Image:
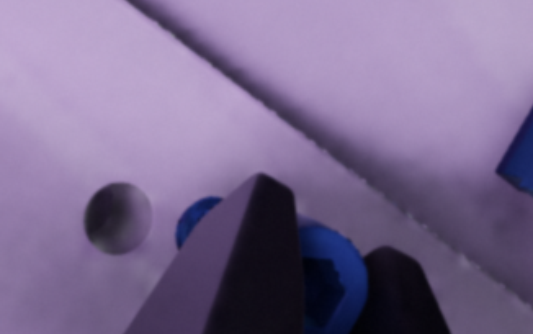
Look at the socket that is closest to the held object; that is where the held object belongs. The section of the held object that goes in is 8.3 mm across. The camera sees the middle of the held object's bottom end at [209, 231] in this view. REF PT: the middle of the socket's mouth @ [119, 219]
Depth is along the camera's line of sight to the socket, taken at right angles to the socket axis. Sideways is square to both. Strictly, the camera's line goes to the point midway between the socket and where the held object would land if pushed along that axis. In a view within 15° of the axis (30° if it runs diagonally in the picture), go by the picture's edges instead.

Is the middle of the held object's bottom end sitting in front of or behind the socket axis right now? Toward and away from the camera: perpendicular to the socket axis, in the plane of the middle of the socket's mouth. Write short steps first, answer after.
Leading end at [209, 231], socket at [119, 219]
Gap along the axis ≈ 22.3 mm
Pushed straight in, it lands at [134, 202]
Its miss has a component of 7.8 px away from the viewer
Scale that way ≈ 7.38 px/mm
Offset = 7.8 / 7.38 = 1.1 mm
=> Behind

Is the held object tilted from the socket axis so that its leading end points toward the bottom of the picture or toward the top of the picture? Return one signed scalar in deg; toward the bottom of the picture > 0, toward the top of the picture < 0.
-3

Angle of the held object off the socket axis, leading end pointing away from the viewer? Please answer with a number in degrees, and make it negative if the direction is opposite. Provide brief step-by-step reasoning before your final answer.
Leading end at [209, 231]
20 mm back along its center line: [276, 270]
If it were straight, that would be at [291, 264]
The difference has a component of 11.7 px toward the viewer
At about 8.67 px/mm, that's 11.7 / 8.67 = 1.3 mm
Its tail end leans asin(1.3 / 20) = 4° that way, so its leading end points away from the viewer
=> 4

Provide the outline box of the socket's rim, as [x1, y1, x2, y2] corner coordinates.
[85, 183, 152, 254]

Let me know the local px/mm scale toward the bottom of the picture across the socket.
8.0

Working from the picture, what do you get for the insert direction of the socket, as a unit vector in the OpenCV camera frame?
[-0.46, -0.17, 0.87]

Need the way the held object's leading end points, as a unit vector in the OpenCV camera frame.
[-0.38, -0.20, 0.90]
